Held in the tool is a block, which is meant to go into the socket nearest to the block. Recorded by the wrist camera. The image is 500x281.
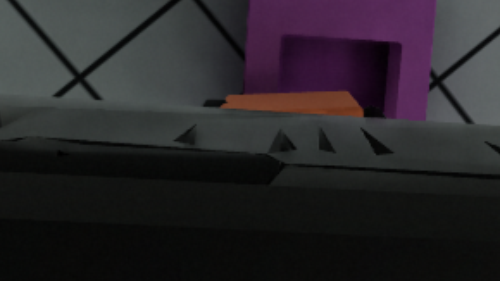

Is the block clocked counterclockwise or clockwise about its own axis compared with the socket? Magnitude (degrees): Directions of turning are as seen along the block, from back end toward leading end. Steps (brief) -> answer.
Across its leading end, its midline runs from [228, 154] to [350, 149]
Matched to the socket, that would run from [228, 147] to [350, 155]
So it's rolled about 6° counterclockwise
=> counterclockwise, 6 degrees
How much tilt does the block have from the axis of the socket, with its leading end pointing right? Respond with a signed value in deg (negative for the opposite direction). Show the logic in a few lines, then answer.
Leading end at [289, 151]
10 mm back along its center line: [290, 159]
If it were straight, that would be at [291, 160]
The difference has a component of 0.9 px left
At about 3.75 px/mm, that's 0.9 / 3.75 = 0.2 mm
Its back end leans asin(0.2 / 10) = 1° that way, so its leading end points right
=> 1
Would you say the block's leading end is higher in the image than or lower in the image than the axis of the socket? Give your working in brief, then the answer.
Leading end at [289, 151], socket at [337, 97]
Gap along the axis ≈ 10.6 mm
Pushed straight in, it lands at [288, 143]
Its miss has a component of 45.4 px down in the image
Scale that way ≈ 3.33 px/mm
Offset = 45.4 / 3.33 = 13.6 mm
=> lower
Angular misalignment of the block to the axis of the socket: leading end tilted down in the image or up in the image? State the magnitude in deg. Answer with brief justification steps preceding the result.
Leading end at [289, 151]
10 mm back along its center line: [290, 159]
If it were straight, that would be at [291, 160]
The difference has a component of 0.8 px up in the image
At about 3.67 px/mm, that's 0.8 / 3.67 = 0.2 mm
Its back end leans asin(0.2 / 10) = 1° that way, so its leading end points down in the image
=> down, 1 degree
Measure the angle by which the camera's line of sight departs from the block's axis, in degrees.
12 degrees
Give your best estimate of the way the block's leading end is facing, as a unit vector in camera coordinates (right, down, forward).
[-0.07, -0.09, 0.99]
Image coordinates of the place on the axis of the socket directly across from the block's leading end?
[341, 102]
